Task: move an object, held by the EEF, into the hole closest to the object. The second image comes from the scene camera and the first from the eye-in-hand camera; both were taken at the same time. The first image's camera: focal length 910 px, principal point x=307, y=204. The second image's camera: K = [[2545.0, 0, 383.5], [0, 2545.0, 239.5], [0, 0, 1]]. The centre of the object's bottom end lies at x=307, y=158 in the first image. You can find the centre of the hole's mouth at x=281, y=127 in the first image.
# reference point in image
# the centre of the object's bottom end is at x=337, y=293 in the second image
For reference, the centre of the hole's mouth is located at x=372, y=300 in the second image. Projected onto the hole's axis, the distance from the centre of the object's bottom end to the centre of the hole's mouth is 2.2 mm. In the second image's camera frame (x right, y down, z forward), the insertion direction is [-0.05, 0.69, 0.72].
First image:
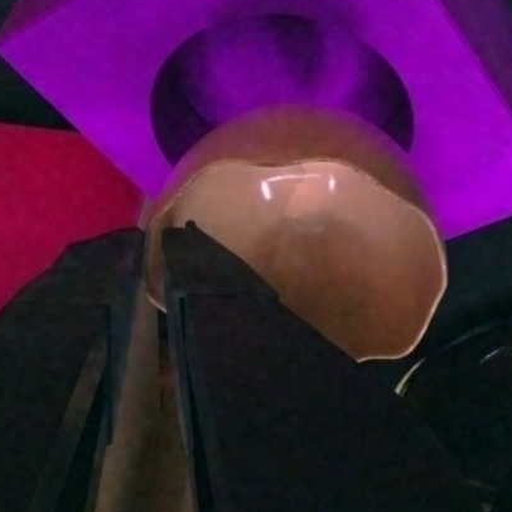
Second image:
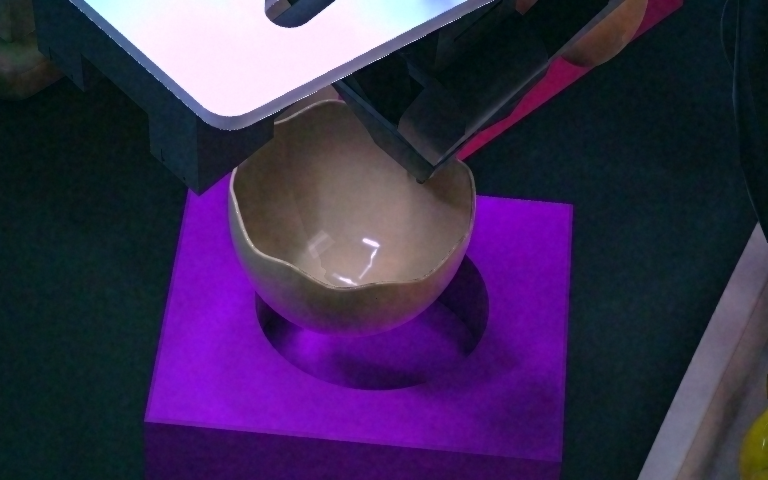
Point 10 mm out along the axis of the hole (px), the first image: x=275, y=166
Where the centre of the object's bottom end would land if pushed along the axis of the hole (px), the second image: x=337, y=301
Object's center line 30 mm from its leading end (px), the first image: x=292, y=283
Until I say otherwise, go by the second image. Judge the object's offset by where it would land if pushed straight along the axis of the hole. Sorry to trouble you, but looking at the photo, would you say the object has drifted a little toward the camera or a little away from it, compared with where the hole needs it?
toward
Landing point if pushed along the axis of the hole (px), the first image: x=308, y=150
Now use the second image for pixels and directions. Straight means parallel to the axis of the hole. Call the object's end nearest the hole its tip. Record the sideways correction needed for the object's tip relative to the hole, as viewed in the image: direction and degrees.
Right, 4°
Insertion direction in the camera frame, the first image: [0.08, -0.70, 0.71]
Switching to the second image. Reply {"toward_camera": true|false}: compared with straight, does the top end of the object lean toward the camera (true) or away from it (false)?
{"toward_camera": true}
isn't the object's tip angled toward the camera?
no
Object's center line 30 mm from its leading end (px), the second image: x=354, y=189
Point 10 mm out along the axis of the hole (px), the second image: x=374, y=264
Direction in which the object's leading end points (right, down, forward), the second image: [-0.11, 0.65, 0.75]
